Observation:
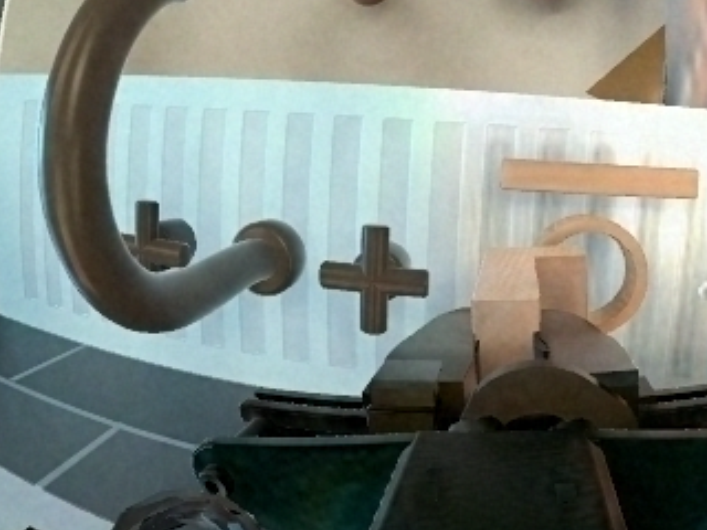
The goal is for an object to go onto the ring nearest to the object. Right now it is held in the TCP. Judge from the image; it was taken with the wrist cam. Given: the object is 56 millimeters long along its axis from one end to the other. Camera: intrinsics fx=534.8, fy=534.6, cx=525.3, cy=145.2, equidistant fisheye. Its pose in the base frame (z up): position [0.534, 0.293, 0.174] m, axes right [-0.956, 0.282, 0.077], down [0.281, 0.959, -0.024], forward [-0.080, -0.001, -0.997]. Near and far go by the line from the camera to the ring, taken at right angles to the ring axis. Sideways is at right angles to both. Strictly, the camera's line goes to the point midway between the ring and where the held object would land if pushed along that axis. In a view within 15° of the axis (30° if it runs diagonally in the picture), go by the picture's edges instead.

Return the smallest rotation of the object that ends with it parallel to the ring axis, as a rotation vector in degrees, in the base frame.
[1, -4, 0]

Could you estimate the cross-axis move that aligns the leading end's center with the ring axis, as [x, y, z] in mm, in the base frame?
[-17.8, 2.8, 0.0]

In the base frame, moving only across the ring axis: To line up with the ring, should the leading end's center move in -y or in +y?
+y

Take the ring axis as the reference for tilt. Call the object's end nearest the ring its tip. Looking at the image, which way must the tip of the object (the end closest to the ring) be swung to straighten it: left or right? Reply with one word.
left

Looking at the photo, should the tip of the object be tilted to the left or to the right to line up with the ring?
To the left.

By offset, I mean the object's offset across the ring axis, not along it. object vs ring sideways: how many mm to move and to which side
16 mm, right

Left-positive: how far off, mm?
16 mm
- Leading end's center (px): [535, 289]
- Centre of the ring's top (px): [589, 279]
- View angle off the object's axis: 16°
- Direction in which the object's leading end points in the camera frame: [-0.02, -0.01, 1.00]
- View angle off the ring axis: 17°
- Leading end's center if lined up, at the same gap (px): [590, 281]
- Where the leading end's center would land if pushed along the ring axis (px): [534, 288]
